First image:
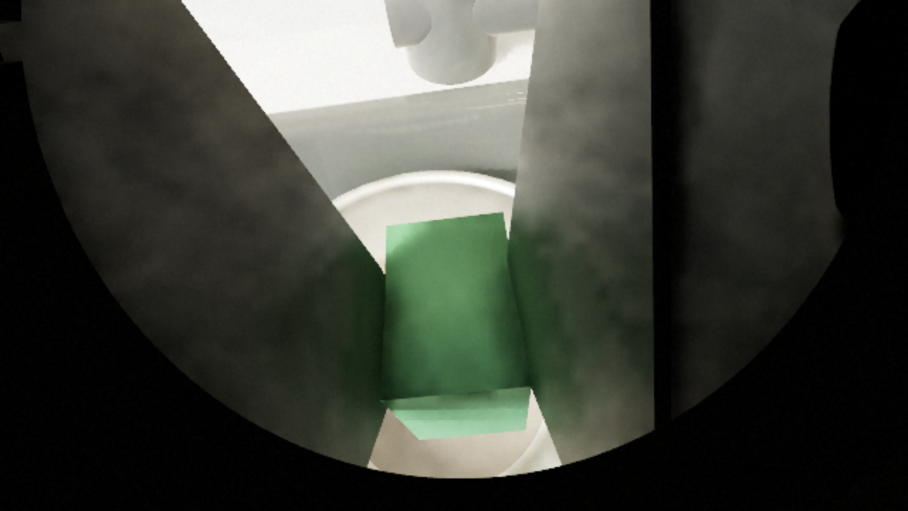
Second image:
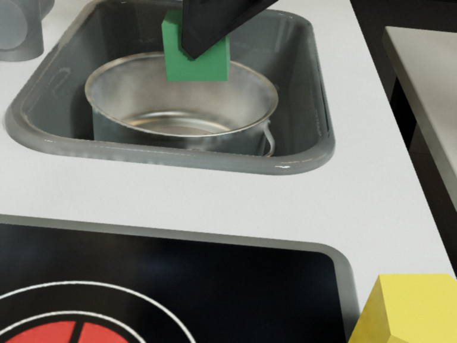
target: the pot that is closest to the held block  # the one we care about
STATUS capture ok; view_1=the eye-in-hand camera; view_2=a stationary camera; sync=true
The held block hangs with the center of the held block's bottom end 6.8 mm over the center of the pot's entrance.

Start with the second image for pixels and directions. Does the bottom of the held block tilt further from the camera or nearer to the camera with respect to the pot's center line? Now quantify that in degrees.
Further, 1°
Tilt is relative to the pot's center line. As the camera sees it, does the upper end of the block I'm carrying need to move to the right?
Yes
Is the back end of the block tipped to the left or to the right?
left
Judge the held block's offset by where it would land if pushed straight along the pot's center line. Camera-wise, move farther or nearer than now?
Nearer
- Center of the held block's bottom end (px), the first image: [465, 359]
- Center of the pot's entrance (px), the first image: [425, 338]
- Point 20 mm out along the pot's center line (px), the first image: [414, 316]
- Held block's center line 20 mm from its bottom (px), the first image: [458, 329]
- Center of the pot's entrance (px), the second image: [183, 88]
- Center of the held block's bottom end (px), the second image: [199, 72]
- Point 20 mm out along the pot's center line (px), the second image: [184, 58]
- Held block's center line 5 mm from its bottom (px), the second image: [198, 65]
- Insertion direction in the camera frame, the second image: [-0.08, 0.84, 0.54]
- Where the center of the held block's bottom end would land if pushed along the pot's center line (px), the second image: [198, 82]
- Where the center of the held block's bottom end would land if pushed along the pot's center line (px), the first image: [467, 364]
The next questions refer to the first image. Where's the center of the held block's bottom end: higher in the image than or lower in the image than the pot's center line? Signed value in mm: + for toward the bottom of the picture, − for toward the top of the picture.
8
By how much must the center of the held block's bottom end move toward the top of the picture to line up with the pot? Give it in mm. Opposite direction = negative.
8
